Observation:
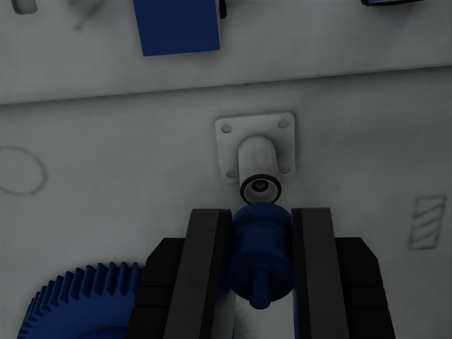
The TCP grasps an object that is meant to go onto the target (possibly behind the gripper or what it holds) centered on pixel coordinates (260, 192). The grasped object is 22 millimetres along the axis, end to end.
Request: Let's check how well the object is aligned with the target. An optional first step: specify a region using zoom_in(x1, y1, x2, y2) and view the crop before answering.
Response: zoom_in(120, 79, 380, 339)
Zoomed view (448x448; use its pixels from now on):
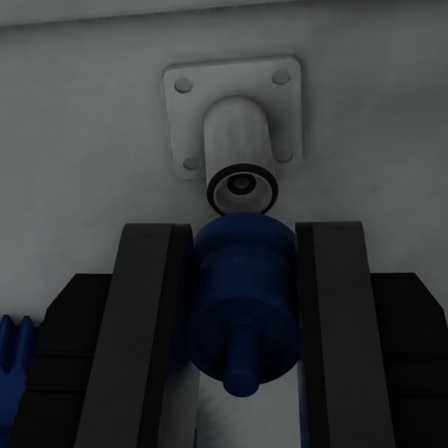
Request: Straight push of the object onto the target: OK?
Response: Not yet. Swing the object's back end 4 degrees right and 10 degrees away from the camera, pivoting on its leading end. Shift the object 6 mm toward the camera. Then guide it straight on.
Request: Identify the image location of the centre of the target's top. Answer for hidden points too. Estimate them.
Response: [242, 195]
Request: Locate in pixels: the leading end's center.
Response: [246, 261]
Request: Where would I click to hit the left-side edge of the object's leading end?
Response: [187, 264]
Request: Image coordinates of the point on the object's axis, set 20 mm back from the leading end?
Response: [241, 374]
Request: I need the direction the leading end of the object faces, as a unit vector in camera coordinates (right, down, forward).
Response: [0.09, -0.44, 0.89]
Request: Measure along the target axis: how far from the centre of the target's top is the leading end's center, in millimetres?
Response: 5 mm
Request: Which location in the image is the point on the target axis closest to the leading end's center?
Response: [245, 223]
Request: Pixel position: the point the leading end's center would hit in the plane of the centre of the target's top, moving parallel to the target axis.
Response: [243, 232]
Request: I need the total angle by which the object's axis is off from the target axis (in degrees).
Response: 11 degrees
